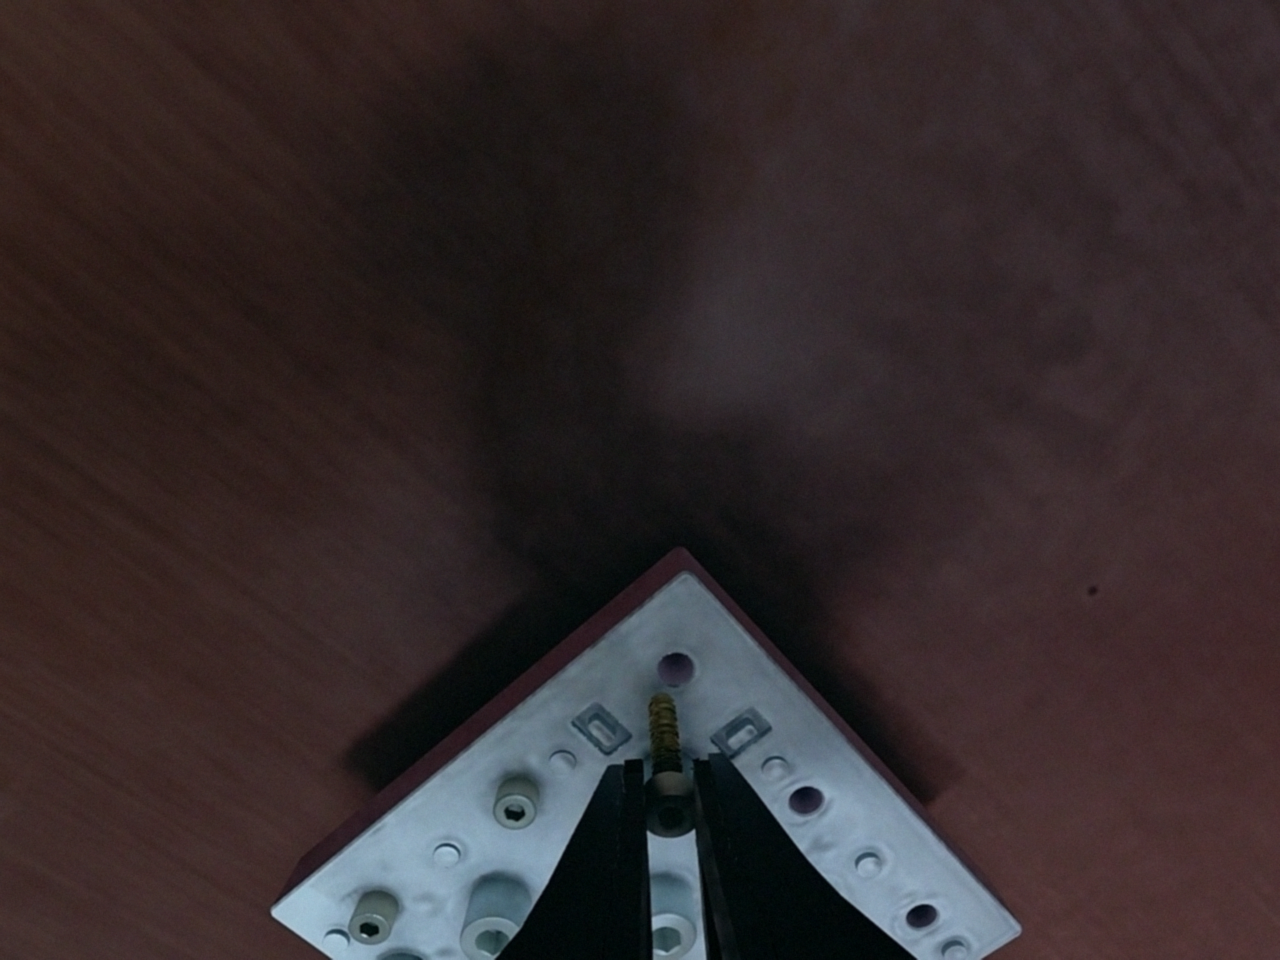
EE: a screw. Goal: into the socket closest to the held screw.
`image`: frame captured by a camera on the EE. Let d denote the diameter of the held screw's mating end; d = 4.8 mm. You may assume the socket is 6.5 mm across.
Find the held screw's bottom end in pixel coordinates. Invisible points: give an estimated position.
(661, 700)
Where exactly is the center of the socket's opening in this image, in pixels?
(675, 669)
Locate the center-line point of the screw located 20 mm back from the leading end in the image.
(668, 791)
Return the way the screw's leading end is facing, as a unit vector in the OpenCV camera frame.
[-0.02, -0.33, 0.94]
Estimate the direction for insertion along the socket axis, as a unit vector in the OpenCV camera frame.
[-0.03, -0.27, 0.96]
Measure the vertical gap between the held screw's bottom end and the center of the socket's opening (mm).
2 mm
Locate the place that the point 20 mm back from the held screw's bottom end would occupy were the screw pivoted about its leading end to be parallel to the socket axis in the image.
(670, 783)
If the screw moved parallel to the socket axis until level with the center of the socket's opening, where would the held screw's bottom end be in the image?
(660, 693)
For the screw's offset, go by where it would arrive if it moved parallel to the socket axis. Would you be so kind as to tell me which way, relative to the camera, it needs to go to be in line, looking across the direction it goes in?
Toward the camera
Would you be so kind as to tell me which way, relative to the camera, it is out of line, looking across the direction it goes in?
Away from the camera
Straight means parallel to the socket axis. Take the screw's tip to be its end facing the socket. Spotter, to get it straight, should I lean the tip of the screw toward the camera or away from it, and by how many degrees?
Away from the camera, 4°
